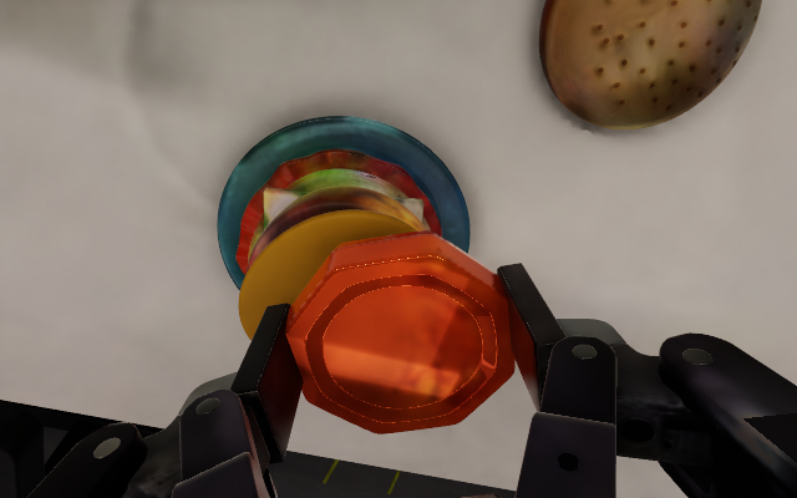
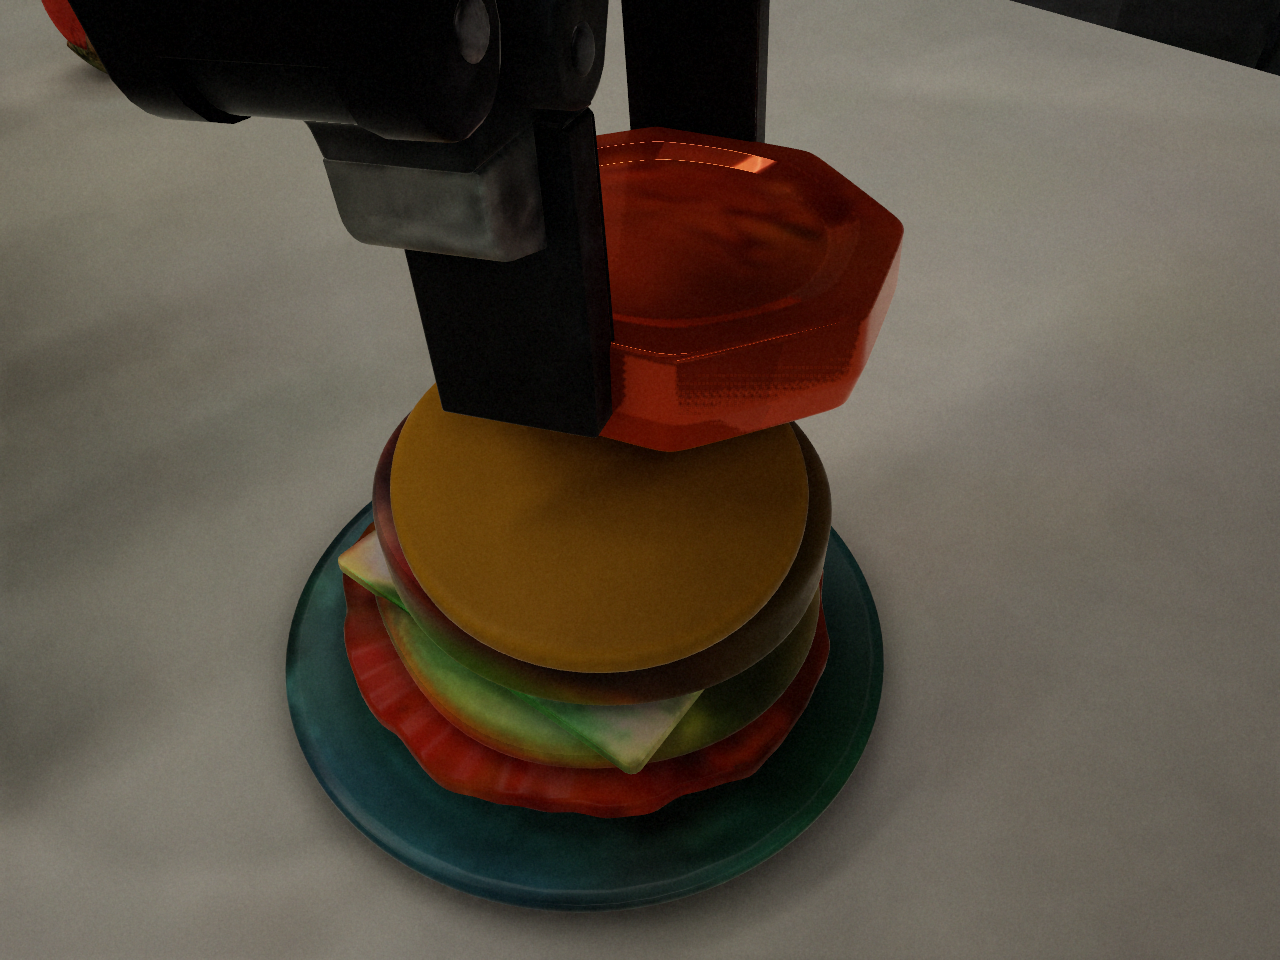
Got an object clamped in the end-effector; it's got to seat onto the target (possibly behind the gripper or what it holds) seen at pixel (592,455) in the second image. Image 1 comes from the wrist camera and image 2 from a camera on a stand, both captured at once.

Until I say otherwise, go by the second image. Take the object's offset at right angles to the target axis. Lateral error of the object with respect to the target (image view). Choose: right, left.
Right

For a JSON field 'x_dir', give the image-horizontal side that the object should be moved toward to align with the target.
left

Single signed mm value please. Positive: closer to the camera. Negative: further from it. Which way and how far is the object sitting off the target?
-18.0

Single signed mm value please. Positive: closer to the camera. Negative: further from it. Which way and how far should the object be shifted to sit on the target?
18.0

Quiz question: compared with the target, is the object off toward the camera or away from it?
Away from it
